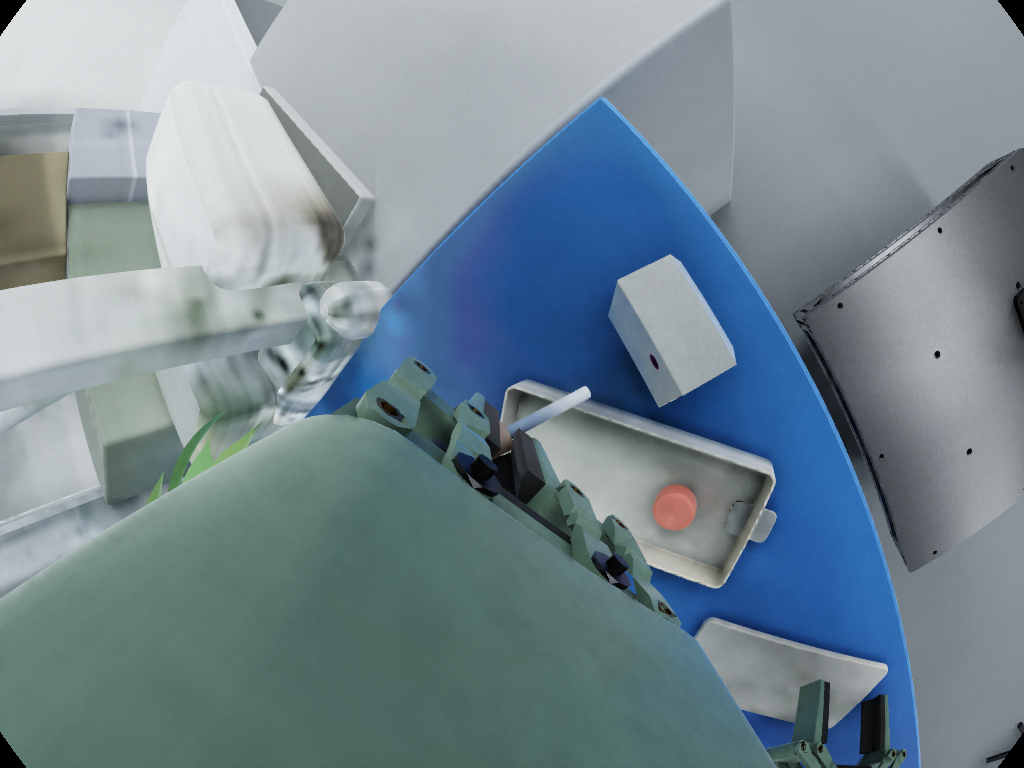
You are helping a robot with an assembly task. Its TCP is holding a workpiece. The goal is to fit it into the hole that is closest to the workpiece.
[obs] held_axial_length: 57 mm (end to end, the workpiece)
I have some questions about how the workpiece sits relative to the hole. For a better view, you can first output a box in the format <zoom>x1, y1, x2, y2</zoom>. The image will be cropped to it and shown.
<zoom>500, 290, 700, 490</zoom>
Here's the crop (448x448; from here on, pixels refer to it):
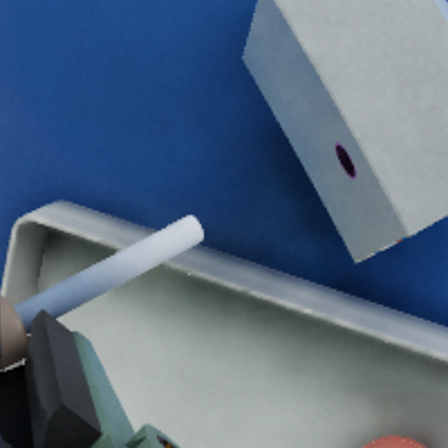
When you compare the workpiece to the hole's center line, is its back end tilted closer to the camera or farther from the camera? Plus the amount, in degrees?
13° closer
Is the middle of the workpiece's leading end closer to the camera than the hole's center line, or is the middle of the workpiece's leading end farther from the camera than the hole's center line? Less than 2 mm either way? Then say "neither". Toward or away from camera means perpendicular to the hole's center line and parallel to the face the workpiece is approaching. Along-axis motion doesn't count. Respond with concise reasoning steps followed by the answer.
Leading end at [198, 227], hole at [345, 161]
Gap along the axis ≈ 34.7 mm
Pushed straight in, it lands at [345, 149]
Its miss has a component of 5.4 px closer to the camera
Scale that way ≈ 1.28 px/mm
Offset = 5.4 / 1.28 = 4.2 mm
Answer: closer
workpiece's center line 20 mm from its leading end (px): [112, 272]
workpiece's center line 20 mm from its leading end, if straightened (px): [109, 272]
